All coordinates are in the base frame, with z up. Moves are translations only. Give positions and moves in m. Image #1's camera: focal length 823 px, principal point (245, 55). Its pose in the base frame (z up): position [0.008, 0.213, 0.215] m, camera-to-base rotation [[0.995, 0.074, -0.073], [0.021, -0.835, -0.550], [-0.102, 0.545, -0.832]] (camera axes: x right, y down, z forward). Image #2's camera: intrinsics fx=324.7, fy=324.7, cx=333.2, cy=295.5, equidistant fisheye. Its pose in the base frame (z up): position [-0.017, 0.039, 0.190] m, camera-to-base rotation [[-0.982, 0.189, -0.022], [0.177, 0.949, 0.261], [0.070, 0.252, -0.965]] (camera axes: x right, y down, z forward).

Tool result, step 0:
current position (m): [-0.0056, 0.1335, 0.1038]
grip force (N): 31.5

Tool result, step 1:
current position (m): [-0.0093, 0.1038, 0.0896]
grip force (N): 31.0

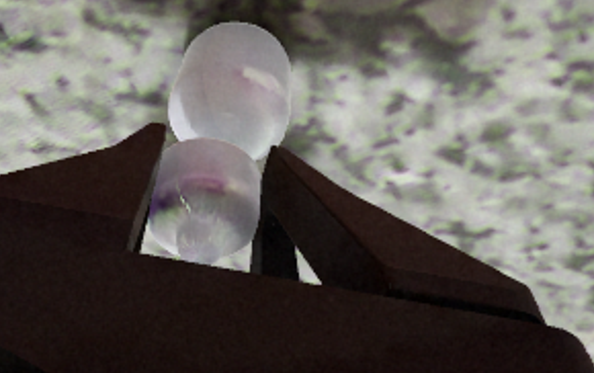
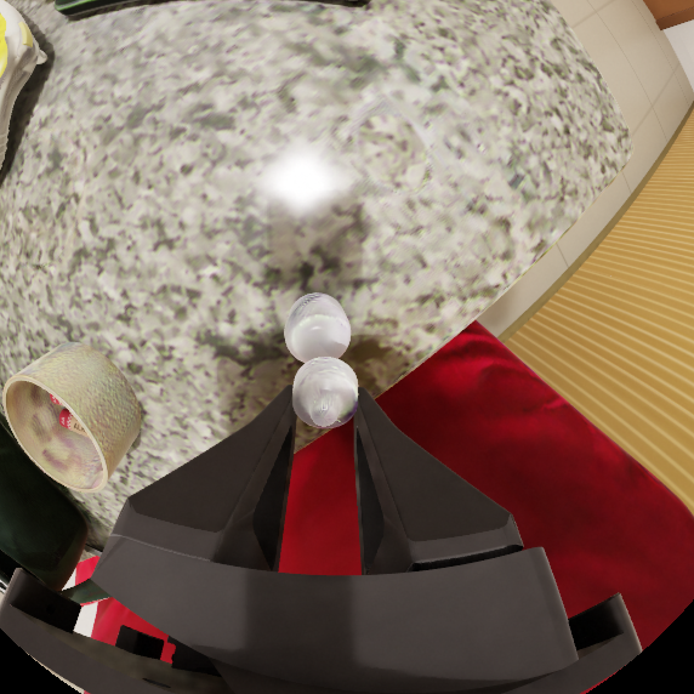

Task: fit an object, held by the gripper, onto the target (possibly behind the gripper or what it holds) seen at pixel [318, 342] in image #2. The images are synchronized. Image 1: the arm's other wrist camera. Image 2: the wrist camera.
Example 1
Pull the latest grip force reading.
31.0 N
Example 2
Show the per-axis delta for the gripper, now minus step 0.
[-0.0037, -0.0297, -0.0142]
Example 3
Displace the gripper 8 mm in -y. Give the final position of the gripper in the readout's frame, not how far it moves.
[-0.0093, 0.0958, 0.0896]
